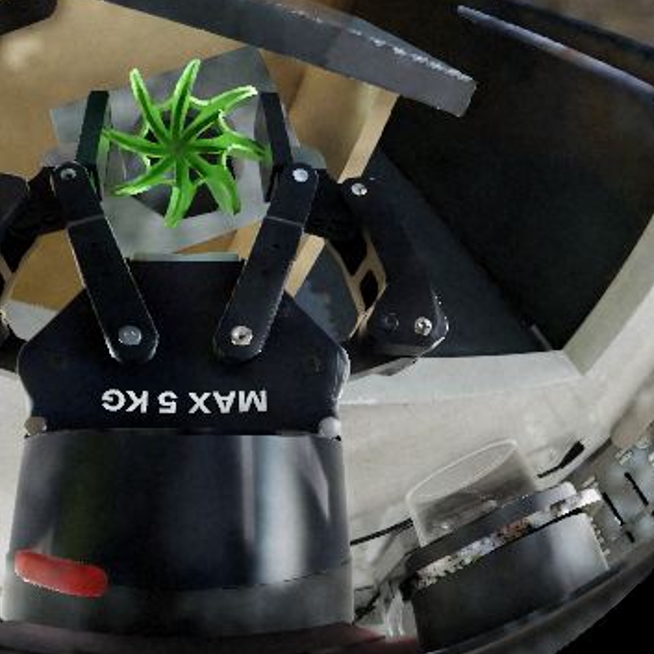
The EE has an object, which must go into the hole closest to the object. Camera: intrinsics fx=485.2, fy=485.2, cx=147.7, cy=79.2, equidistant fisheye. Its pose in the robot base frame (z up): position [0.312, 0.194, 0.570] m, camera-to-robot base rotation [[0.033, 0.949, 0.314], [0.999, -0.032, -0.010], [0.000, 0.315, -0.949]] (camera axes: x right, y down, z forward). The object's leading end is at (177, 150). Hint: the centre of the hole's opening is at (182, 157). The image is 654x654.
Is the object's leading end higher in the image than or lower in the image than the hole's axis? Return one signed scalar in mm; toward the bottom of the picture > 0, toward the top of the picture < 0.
-0.7

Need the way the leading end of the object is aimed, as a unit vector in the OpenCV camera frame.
[0.01, 0.20, 0.98]

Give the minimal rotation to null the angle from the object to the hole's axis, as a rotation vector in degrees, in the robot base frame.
[0, -9, 0]

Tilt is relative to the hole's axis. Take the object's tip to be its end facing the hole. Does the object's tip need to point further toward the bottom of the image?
Yes

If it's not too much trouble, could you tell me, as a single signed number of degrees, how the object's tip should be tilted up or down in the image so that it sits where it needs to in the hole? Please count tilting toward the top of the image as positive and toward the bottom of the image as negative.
-8.9°

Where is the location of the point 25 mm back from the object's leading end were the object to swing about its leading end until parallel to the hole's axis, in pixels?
(180, 136)

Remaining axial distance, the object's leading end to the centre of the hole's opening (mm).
Hard to tell when looking along the axis: probably 0 to 22 mm. A side view would help.

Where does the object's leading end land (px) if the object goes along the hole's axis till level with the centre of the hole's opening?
(176, 156)

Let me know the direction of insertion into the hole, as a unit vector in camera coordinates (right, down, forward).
[0.02, 0.35, 0.94]

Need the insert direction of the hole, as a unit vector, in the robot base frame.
[0.63, 0.00, -0.78]

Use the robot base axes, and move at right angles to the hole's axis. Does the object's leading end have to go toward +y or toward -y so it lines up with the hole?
+y
